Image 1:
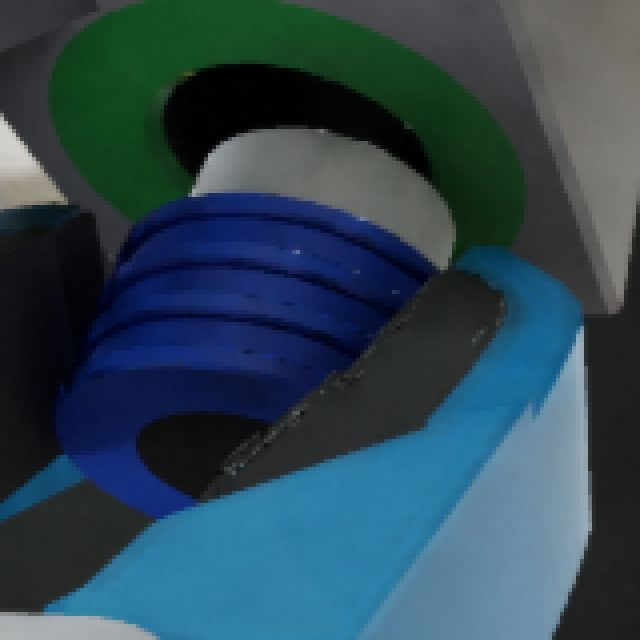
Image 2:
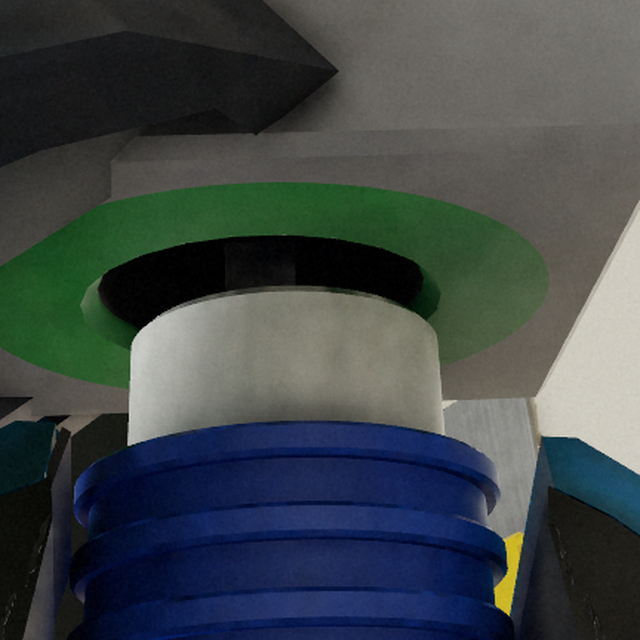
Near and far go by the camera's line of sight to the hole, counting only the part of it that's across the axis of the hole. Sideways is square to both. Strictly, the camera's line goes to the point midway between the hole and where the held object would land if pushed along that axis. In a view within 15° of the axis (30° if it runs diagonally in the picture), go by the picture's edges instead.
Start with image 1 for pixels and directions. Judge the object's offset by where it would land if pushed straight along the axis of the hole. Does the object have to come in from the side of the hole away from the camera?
Yes
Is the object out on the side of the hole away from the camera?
Yes
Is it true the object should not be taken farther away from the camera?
Yes
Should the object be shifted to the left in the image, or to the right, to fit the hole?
It should be shifted to the left.
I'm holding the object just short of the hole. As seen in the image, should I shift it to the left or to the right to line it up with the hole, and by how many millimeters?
To the left, 5.8 mm
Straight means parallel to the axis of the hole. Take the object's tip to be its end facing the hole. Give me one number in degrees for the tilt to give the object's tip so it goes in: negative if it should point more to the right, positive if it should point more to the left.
+2°
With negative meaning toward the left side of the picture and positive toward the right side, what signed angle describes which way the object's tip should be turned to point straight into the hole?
-2°
